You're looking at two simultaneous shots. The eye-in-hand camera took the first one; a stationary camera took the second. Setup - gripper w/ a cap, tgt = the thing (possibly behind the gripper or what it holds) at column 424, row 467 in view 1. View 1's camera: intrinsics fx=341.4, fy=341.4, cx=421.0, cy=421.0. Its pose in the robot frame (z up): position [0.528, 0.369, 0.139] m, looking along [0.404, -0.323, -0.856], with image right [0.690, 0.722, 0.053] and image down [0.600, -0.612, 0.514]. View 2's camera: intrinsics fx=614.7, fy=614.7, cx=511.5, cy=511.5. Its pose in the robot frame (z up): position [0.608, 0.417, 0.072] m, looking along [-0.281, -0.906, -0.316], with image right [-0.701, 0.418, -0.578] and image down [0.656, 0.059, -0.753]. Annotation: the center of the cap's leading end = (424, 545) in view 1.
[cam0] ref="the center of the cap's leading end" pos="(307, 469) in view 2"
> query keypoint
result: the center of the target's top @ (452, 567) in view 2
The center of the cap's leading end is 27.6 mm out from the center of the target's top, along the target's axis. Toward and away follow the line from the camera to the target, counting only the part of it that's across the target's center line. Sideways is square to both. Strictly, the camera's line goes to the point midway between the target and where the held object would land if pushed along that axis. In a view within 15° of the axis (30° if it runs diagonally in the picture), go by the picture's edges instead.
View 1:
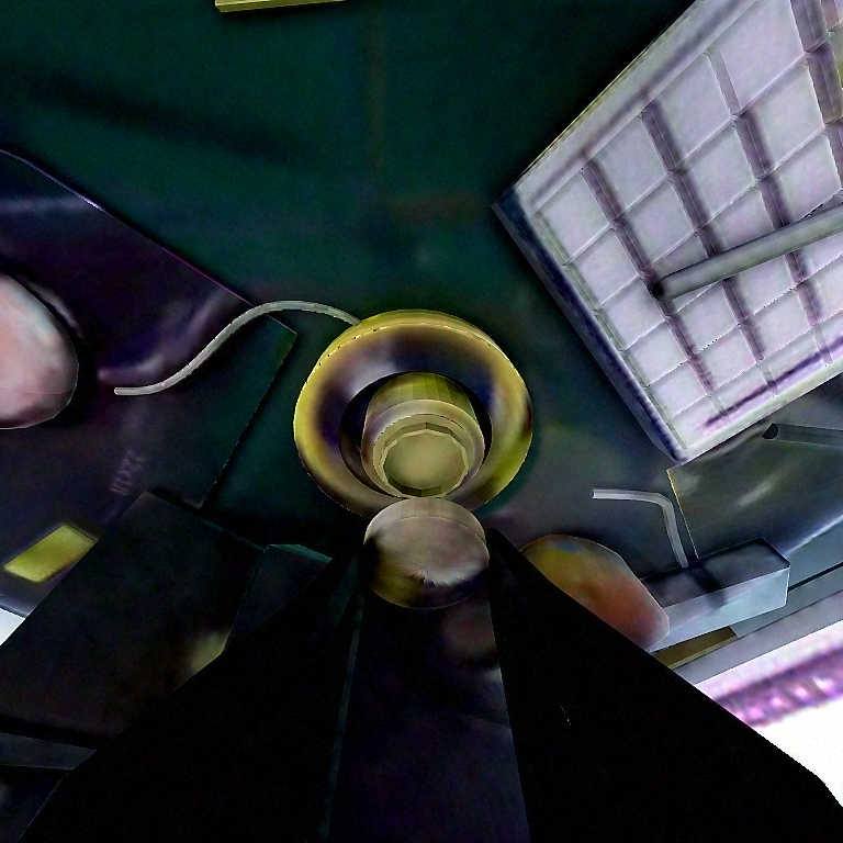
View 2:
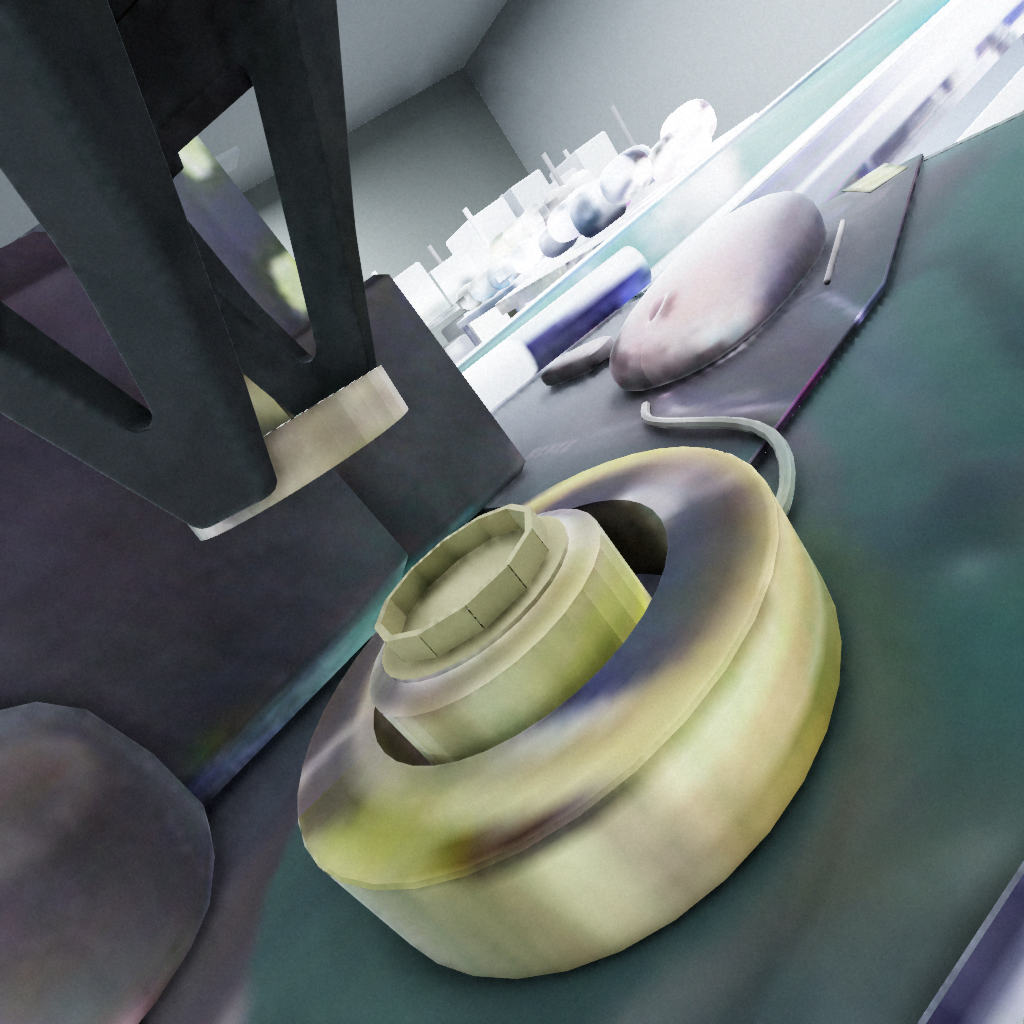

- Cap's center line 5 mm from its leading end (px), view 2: (289, 444)
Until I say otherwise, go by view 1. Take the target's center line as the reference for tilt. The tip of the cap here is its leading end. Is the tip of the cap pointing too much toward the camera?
No
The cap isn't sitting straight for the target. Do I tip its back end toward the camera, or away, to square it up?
Away
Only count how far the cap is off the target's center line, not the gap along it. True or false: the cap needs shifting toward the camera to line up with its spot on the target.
True
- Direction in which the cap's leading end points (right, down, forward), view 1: [0.00, -0.44, 0.90]
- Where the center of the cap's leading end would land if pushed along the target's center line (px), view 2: (410, 586)
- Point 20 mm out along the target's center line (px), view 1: (428, 505)
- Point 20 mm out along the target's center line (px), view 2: (378, 479)
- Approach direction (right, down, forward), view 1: [-0.05, -0.51, 0.86]
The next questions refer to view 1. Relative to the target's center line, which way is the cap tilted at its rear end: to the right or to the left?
Left
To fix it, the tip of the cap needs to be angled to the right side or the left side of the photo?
It needs to be angled to the left side.
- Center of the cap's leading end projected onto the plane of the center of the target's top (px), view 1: (420, 488)
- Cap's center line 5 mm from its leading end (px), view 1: (424, 557)
